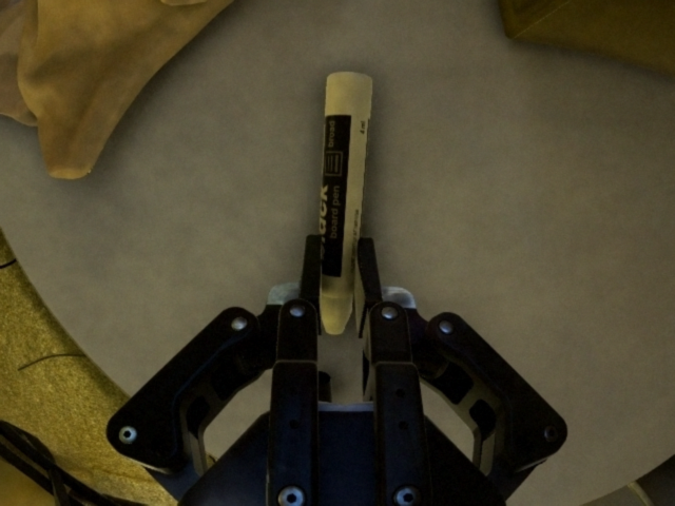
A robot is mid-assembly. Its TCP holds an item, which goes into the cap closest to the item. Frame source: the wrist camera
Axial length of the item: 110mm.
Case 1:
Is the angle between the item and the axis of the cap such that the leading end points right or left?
Left
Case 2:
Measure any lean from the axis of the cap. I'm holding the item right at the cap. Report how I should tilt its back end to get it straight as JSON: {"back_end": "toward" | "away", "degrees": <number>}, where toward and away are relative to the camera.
{"back_end": "away", "degrees": 2}
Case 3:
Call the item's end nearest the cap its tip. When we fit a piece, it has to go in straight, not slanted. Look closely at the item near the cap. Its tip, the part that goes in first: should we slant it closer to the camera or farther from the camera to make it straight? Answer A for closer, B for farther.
A
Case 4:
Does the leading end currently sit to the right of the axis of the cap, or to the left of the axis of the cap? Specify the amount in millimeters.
Right, 8.3 mm
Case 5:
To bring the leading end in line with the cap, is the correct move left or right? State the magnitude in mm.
Left, 8.3 mm
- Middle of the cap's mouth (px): (316, 378)
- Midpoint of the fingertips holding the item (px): (338, 252)
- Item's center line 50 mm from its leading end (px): (341, 221)
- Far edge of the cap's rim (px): (316, 371)
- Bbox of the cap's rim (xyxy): [301, 371, 330, 386]
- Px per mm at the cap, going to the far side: 1.1
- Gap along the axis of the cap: 28.5 mm
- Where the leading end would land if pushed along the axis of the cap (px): (332, 382)
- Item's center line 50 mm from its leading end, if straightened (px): (337, 220)
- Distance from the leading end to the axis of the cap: 8.7 mm
